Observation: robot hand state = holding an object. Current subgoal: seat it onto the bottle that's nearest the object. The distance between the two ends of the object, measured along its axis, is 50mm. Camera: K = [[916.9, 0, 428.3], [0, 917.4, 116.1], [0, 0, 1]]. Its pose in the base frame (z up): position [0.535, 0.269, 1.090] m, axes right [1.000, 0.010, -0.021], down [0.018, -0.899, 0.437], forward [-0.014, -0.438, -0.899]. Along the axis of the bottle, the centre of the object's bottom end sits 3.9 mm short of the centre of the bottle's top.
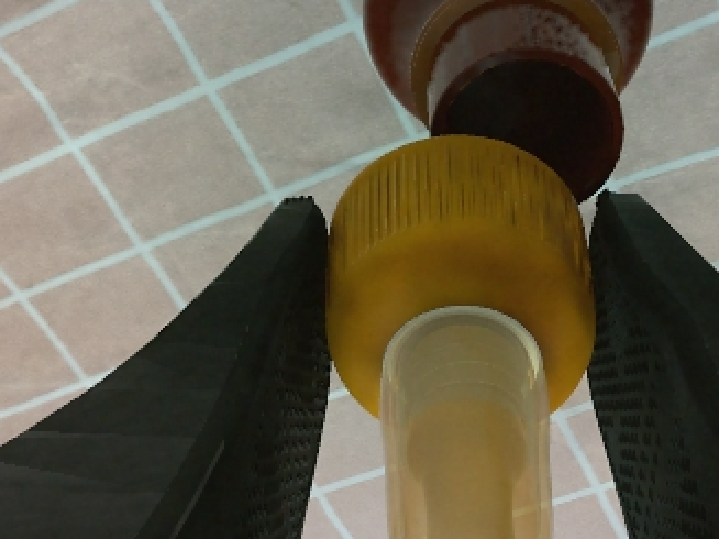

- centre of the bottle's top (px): (526, 138)
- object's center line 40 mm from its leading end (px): (464, 508)
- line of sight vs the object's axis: 35 degrees
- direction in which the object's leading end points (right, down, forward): [0.01, -0.46, 0.89]
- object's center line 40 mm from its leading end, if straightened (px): (459, 501)
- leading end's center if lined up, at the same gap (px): (529, 153)
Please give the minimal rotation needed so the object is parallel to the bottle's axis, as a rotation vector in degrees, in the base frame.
[-1, -1, 0]
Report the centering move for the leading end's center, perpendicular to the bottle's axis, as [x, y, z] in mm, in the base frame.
[8.5, 13.4, 0.0]
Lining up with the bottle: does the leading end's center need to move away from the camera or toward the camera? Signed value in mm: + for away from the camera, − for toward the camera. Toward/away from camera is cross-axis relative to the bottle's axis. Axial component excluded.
-12.4
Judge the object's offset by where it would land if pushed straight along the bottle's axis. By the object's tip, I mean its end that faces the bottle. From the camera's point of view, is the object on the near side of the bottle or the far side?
The far side.
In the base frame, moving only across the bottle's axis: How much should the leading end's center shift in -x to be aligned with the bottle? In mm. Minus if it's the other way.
-8.5
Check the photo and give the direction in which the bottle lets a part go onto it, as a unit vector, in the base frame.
[0.00, 0.00, -1.00]
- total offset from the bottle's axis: 15.8 mm
